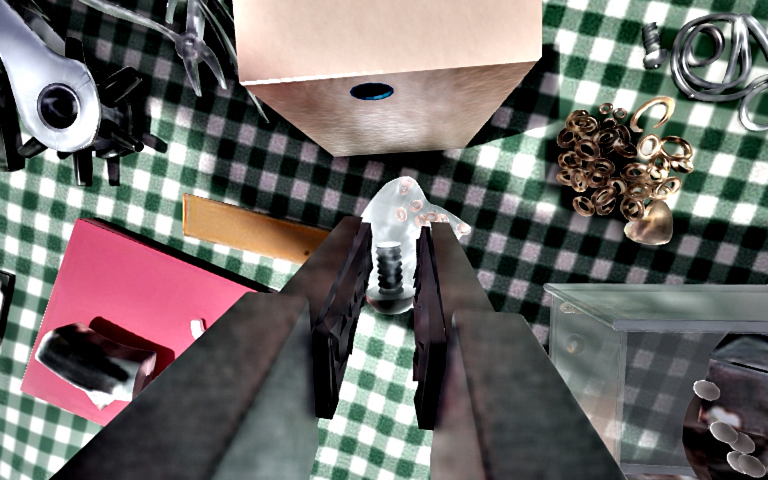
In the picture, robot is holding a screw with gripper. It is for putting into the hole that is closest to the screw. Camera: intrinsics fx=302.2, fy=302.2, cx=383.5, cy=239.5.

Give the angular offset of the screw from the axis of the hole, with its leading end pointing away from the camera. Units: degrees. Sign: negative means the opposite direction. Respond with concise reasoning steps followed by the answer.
Leading end at (388, 244)
10 mm back along its center line: (390, 285)
If it were straight, that would be at (389, 286)
The difference has a component of 1.1 px away from the camera
At about 1.0 px/mm, that's 1.1 / 1.0 = 1.1 mm
Its back end leans asin(1.1 / 10) = 6° that way, so its leading end points towards the camera
So: -6
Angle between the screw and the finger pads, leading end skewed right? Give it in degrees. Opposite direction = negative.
-7
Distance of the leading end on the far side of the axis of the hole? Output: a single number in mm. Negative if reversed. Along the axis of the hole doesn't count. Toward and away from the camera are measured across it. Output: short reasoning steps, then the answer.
Leading end at (388, 244), hole at (371, 92)
Gap along the axis ≈ 32.5 mm
Pushed straight in, it lands at (381, 98)
Its miss has a component of 6.7 px away from the camera
Scale that way ≈ 1.83 px/mm
Offset = 6.7 / 1.83 = 3.7 mm
So: 3.7
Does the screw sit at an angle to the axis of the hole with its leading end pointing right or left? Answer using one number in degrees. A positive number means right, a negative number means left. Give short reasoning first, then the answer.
Leading end at (388, 244)
10 mm back along its center line: (390, 285)
If it were straight, that would be at (389, 286)
The difference has a component of 1.1 px right
At about 4.25 px/mm, that's 1.1 / 4.25 = 0.3 mm
Its back end leans asin(0.3 / 10) = 2° that way, so its leading end points left
So: -2
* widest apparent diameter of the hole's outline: 38 px
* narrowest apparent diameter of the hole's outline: 16 px
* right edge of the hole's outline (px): (391, 91)
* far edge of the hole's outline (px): (372, 99)
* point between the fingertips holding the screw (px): (394, 251)
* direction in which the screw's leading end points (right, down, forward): [-0.07, -0.98, -0.19]
